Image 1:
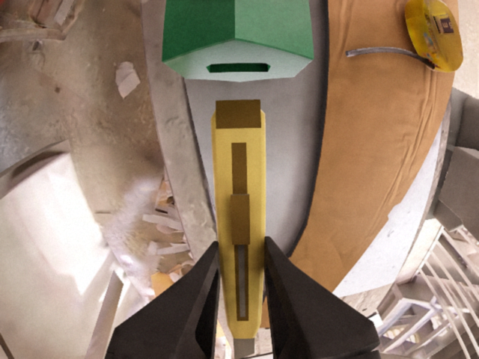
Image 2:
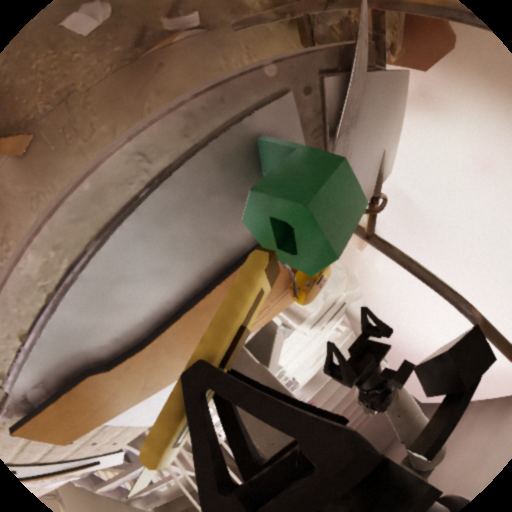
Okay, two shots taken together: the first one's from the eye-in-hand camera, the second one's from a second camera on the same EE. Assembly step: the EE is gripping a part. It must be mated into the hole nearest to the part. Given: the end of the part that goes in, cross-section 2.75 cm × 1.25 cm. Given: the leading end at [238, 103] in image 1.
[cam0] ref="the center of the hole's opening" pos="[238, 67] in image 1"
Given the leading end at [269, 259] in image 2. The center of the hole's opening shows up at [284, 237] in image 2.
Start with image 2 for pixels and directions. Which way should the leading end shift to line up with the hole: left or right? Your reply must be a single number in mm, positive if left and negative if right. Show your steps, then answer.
Leading end at [269, 259], hole at [284, 237]
Gap along the axis ≈ 19.9 mm
Pushed straight in, it lands at [286, 238]
Its miss has a component of 1.7 px right
Scale that way ≈ 1.47 px/mm
Offset = 1.7 / 1.47 = 1.2 mm
Answer: 1.2

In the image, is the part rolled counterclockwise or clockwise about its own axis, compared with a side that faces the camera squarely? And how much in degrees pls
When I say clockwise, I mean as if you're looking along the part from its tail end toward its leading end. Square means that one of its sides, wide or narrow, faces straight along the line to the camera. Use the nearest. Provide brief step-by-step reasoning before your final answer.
Across its leading end, its midline runs from [260, 256] to [278, 261]
Square to the camera, that would run from [260, 254] to [278, 263]
So it's rolled about 26° counterclockwise
Answer: 26 degrees counterclockwise

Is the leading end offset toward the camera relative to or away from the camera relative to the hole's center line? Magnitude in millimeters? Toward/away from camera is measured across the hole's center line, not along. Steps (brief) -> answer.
Image 2: leading end at [269, 259], hole at [284, 237]
Image 1: leading end at [238, 103], hole at [238, 67]
Let g be the gap along the axis, d the offset away from image 2's camera, and s the offset to the right in image 2
s ≈ 1.2 mm
In image 2 it looks 16.6 mm out along the axis: 0.86 g + 0.51 d = 16.6
In image 1 it looks -0.4 mm across the axis (right is positive): 0.86 d + 0.5 s = -0.4
Solving: g = 20.0 mm, d = -1.2 mm
Answer: 1.2 mm toward

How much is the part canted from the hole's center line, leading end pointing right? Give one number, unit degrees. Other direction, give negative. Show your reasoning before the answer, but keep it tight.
Leading end at [269, 259]
50 mm back along its center line: [231, 328]
If it were straight, that would be at [218, 320]
The difference has a component of 14.5 px right
At about 1.77 px/mm, that's 14.5 / 1.77 = 8.2 mm
Its tail end leans asin(8.2 / 50) = 9° that way, so its leading end points left
Answer: -9

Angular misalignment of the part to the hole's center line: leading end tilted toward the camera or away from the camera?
away

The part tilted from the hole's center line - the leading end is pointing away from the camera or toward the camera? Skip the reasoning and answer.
away
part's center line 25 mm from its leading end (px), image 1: [239, 150]
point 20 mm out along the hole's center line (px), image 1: [238, 103]
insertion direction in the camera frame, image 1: [-0.01, -0.97, -0.26]
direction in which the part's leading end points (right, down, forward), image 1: [-0.02, -1.00, -0.08]
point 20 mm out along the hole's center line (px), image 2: [267, 258]
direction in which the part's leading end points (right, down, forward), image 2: [0.44, -0.77, 0.46]
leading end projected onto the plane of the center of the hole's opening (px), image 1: [237, 67]
